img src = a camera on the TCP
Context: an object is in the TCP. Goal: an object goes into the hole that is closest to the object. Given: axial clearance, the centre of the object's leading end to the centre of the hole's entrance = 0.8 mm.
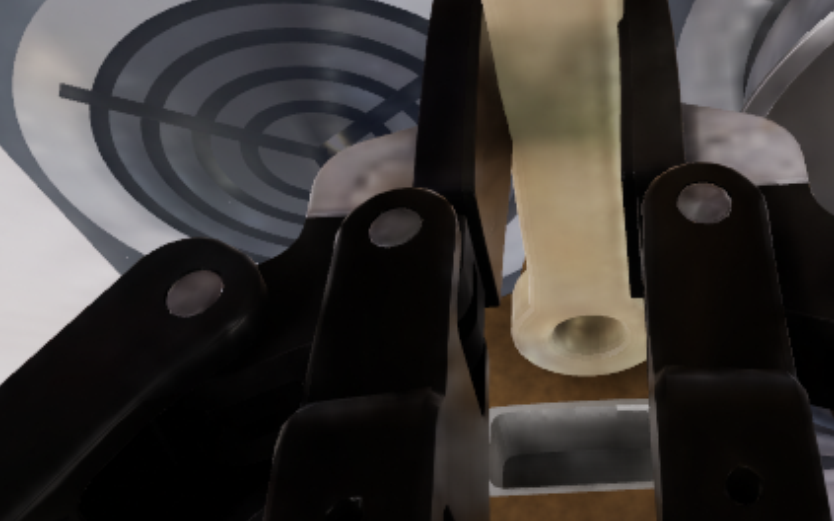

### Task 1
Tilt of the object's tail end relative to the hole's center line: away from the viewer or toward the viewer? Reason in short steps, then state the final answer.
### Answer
Leading end at (592, 355)
50 mm back along its center line: (574, 177)
If it were straight, that would be at (573, 192)
The difference has a component of 15.4 px away from the viewer
At about 5.2 px/mm, that's 15.4 / 5.2 = 3.0 mm
Its tail end leans asin(3.0 / 50) = 3° that way, so its leading end points toward the viewer
Final answer: away
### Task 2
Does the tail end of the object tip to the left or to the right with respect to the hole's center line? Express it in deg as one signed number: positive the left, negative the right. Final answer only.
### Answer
-1
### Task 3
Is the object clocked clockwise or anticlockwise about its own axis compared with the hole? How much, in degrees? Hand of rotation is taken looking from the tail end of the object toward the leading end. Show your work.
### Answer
Across its leading end, its midline runs from (560, 357) to (624, 353)
Matched to the hole, that would run from (560, 356) to (624, 353)
So it's rolled about 1° anticlockwise
Final answer: anticlockwise, 1°
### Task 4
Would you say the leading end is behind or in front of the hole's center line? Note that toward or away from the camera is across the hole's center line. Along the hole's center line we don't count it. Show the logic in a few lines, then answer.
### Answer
Leading end at (592, 355), hole at (576, 445)
Gap along the axis ≈ 0.8 mm
Pushed straight in, it lands at (592, 357)
Its miss has a component of 84.6 px away from the viewer
Scale that way ≈ 5.19 px/mm
Offset = 84.6 / 5.19 = 16.3 mm
Final answer: behind
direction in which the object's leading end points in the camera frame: [0.07, 0.74, 0.67]
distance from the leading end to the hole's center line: 17.1 mm
